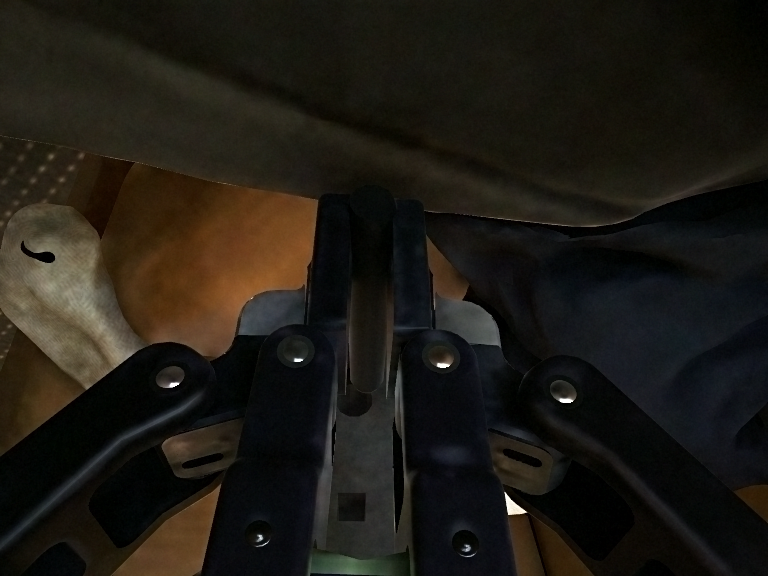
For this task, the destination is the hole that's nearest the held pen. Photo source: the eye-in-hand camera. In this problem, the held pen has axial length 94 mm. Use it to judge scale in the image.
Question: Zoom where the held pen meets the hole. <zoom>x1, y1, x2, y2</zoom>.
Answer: <zoom>270, 280, 430, 440</zoom>
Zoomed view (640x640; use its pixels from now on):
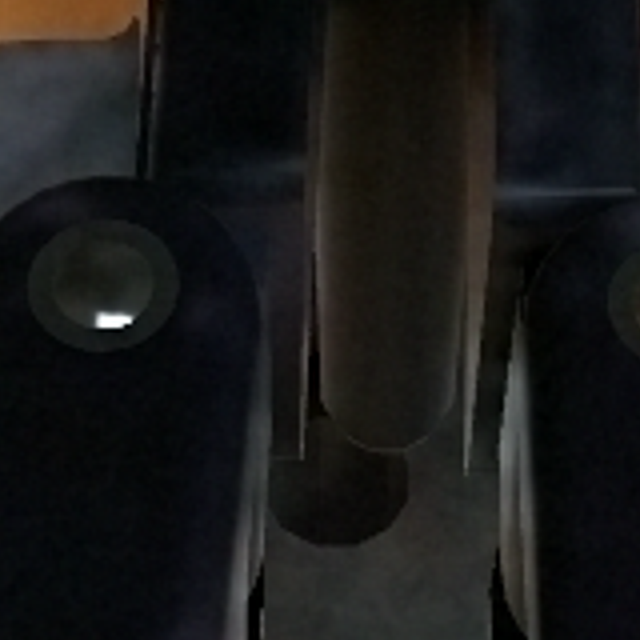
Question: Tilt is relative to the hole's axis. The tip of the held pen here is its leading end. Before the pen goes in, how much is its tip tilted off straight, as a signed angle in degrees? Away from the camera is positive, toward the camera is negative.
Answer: +7°
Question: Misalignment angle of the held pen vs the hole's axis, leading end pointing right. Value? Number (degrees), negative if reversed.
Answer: 0
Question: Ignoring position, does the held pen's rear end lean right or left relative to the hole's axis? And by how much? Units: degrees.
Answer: 0°
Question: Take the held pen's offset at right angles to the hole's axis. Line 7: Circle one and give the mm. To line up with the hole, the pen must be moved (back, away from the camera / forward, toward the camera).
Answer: Forward, toward the camera, 2.5 mm
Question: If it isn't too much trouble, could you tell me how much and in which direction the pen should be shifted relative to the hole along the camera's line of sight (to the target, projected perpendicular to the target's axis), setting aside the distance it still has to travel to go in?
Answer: 2.5 mm toward the camera
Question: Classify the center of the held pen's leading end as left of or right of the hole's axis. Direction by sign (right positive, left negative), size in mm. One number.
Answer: 4.1
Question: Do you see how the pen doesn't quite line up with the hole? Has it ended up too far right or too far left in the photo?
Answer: It's ended up too far right.
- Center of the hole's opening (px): (336, 480)
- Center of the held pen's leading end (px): (387, 403)
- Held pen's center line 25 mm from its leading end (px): (391, 275)
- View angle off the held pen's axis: 22°
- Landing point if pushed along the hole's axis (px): (384, 454)
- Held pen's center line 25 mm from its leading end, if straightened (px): (393, 237)
